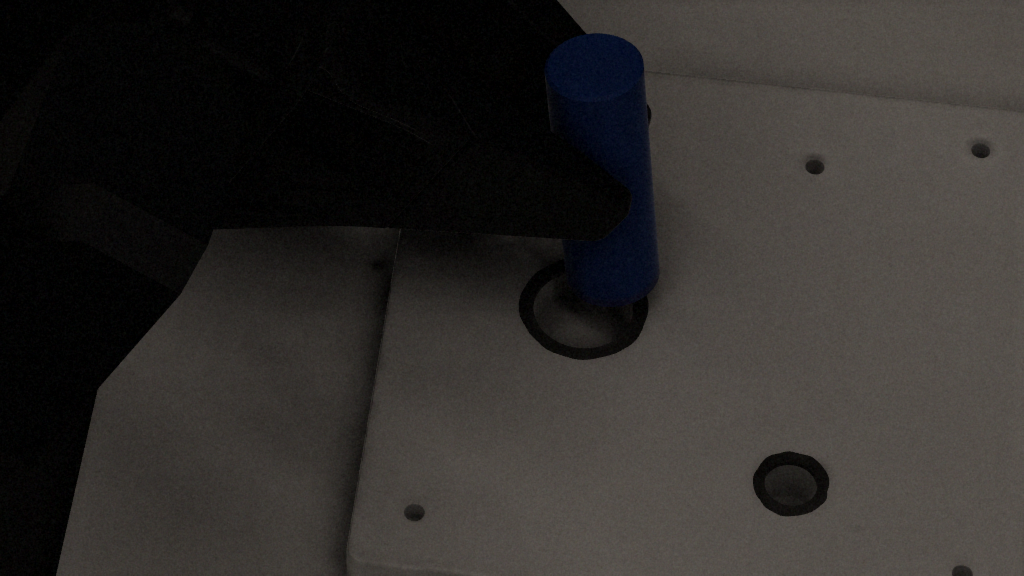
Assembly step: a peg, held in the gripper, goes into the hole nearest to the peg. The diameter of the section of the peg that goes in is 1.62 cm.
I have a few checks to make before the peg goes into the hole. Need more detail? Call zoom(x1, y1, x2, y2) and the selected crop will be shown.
zoom(390, 20, 830, 460)
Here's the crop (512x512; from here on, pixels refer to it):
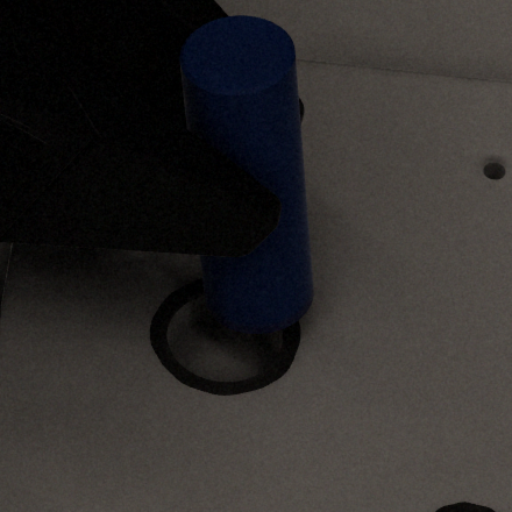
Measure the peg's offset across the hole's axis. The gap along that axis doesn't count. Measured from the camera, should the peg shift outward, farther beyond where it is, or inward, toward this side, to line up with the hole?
Inward
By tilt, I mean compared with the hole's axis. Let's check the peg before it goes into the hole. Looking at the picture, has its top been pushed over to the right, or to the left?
Left
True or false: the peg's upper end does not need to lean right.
false
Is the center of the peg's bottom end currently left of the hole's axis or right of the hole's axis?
Right
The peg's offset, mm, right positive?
4.6 mm
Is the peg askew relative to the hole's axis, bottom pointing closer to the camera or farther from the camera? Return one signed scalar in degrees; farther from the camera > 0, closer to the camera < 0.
-5
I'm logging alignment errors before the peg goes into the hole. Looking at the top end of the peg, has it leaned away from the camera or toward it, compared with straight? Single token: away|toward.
away
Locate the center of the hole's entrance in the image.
(224, 335)
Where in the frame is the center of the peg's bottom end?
(259, 296)
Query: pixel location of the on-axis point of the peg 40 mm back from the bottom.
(241, 100)
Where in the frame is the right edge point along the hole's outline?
(283, 340)
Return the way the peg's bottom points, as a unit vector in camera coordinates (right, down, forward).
[0.08, 0.69, 0.72]
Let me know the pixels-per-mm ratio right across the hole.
6.8
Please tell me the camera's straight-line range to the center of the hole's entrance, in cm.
62.5 cm
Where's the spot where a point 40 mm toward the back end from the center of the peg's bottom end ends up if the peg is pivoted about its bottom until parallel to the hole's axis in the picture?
(275, 122)
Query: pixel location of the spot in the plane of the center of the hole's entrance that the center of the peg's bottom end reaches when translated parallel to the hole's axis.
(258, 306)
